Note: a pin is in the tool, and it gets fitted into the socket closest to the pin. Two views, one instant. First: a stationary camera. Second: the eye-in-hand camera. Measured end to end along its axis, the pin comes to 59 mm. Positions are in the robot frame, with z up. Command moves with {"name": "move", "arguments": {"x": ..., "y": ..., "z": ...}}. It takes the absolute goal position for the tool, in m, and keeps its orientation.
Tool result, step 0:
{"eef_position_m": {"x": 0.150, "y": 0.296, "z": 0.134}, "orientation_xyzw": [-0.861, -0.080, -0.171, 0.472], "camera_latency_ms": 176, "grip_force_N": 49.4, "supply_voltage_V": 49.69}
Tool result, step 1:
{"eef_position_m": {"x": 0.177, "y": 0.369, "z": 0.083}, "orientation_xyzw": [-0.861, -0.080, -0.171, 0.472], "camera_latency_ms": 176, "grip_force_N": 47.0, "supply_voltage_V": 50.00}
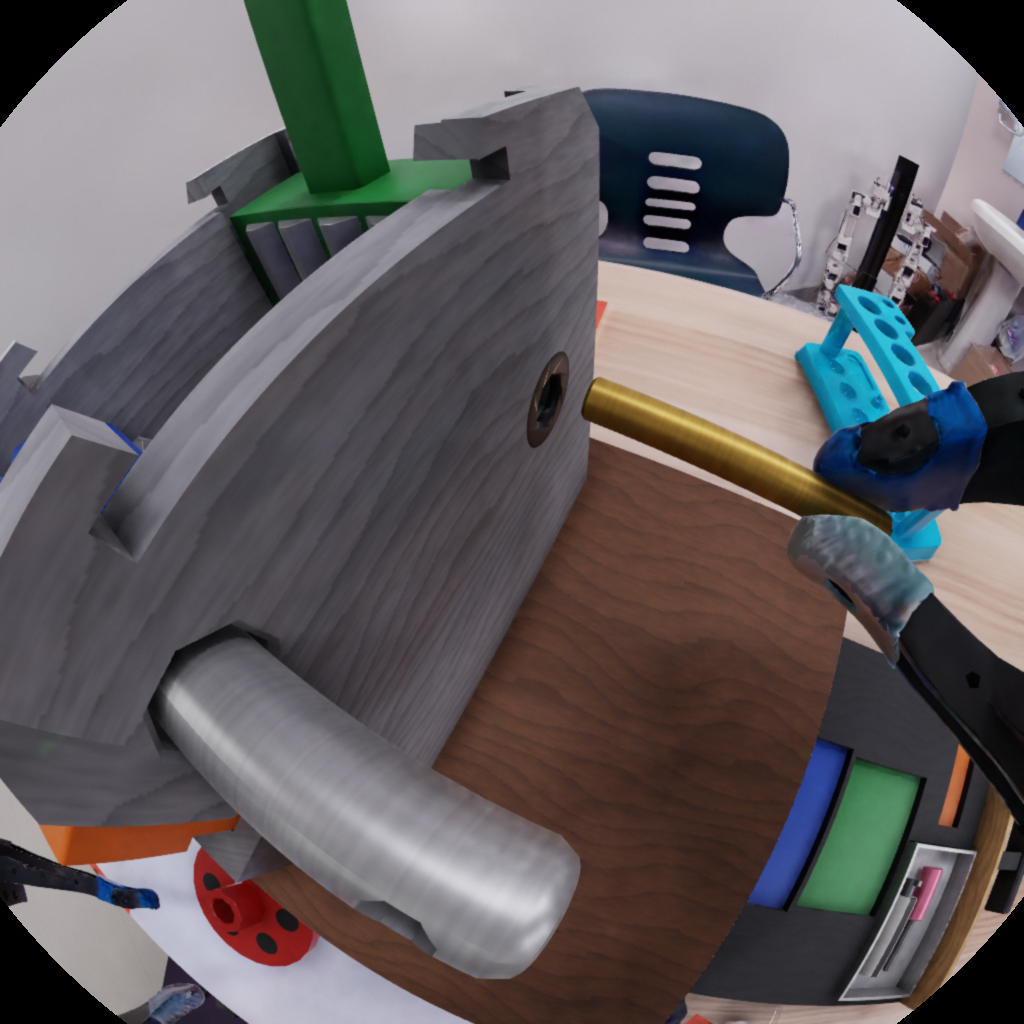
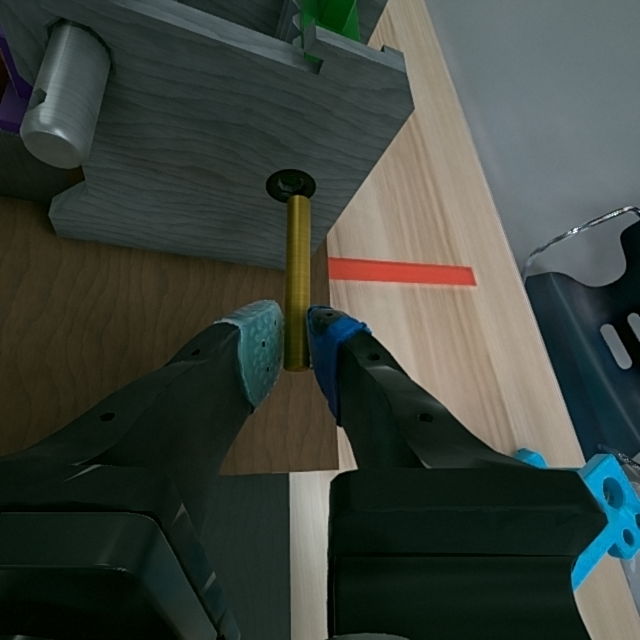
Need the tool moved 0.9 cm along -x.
{"name": "move", "arguments": {"x": 0.168, "y": 0.369, "z": 0.083}}
